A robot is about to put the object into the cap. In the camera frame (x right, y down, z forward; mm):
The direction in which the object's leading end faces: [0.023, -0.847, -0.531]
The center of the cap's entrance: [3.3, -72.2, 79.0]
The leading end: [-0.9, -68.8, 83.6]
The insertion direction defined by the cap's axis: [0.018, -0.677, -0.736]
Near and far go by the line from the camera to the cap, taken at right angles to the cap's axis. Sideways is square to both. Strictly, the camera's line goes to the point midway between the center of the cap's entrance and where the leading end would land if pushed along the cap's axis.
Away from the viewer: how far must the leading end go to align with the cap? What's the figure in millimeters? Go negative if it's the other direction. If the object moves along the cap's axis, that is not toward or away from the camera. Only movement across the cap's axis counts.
-0.5
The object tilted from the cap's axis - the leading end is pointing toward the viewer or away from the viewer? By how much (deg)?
15.3° away
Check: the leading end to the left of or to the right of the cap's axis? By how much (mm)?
4.2 mm left
